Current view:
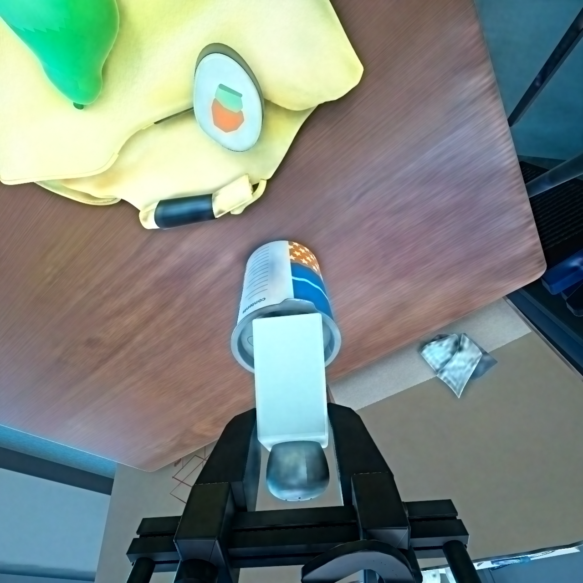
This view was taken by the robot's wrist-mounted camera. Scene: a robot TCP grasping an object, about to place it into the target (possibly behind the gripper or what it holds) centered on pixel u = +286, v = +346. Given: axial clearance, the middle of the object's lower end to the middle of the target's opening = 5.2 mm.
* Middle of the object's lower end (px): [290, 332]
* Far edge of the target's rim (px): [287, 376]
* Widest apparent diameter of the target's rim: 97 px
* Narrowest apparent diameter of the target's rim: 65 px
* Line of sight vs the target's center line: 49°
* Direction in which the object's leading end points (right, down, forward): [-0.05, -0.78, 0.62]
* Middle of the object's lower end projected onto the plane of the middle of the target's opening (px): [289, 326]
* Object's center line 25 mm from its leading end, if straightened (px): [292, 370]
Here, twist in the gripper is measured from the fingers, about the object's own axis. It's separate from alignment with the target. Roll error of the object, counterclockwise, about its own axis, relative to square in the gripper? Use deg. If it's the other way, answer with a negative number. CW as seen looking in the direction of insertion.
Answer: 0
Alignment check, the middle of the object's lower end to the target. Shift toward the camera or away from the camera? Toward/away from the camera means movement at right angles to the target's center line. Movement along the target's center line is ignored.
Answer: Away
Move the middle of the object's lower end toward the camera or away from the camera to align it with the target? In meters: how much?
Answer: 0.0174 m away
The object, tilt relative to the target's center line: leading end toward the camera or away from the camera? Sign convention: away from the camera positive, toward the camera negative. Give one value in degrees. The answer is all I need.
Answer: -14
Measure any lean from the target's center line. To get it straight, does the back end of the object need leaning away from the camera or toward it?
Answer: Toward the camera
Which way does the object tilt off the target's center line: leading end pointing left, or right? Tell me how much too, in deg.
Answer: 0°
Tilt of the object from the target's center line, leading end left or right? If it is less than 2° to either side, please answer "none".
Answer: none
